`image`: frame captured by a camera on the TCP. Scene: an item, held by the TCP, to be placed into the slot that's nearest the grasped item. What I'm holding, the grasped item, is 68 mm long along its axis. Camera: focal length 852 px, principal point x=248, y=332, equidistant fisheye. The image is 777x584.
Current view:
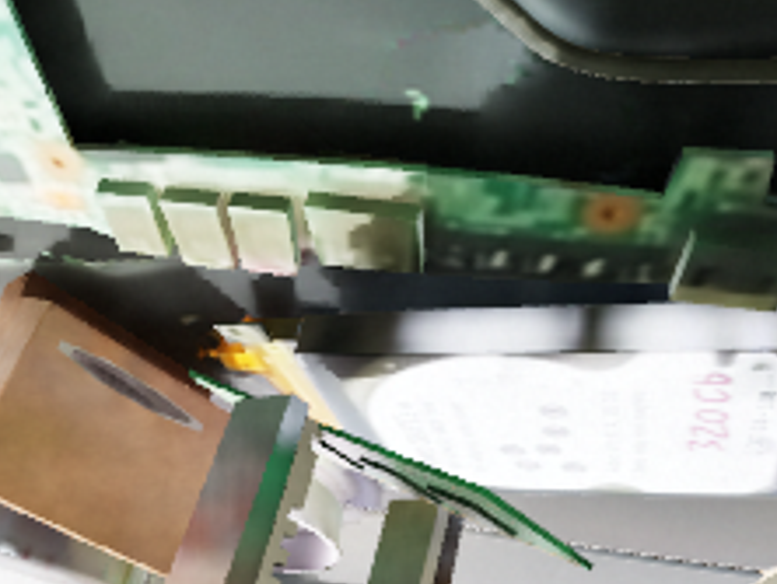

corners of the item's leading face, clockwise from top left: x=190, y=370, x=305, y=442, x=302, y=446, x=187, y=375
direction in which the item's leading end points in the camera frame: [-0.53, -0.15, 0.84]
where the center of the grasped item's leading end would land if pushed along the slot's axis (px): x=179, y=389

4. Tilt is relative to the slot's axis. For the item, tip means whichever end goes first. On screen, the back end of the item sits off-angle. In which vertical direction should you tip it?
Up

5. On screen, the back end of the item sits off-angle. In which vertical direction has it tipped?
Down
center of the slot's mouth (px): x=133, y=388
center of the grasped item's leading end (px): x=249, y=410

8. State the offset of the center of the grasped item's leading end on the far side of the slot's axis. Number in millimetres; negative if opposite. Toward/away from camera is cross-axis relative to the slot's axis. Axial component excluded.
10.1

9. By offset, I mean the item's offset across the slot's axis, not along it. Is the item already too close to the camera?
No
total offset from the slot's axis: 10.5 mm
